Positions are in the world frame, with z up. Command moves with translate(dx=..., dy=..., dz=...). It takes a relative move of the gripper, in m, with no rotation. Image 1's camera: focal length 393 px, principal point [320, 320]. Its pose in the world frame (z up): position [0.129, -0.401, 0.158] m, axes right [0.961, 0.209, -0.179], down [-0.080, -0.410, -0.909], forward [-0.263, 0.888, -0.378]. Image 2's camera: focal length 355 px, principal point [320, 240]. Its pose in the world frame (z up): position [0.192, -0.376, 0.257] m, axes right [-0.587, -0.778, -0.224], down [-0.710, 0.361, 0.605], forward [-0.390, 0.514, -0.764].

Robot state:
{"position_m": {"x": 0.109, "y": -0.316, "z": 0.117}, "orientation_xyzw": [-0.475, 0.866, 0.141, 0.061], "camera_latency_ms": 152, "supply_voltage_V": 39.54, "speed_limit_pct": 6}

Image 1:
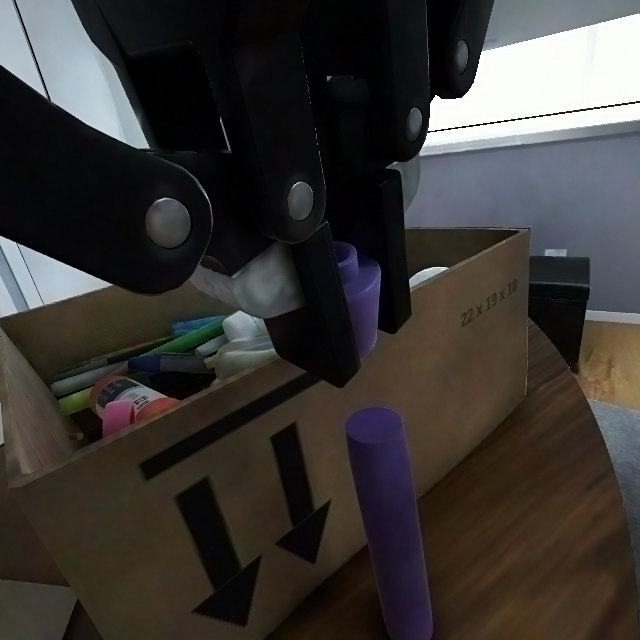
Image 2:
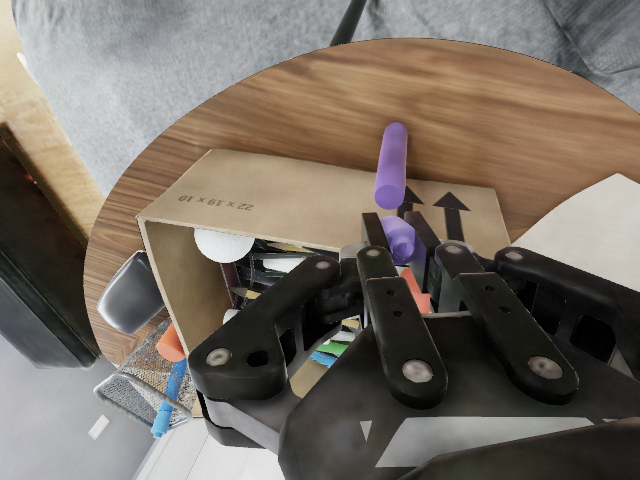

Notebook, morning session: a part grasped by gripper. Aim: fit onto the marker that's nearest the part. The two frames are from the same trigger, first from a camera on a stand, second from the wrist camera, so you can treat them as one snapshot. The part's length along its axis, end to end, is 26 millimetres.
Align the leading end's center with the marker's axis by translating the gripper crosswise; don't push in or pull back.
translate(dx=0.004, dy=0.001, dz=0.000)
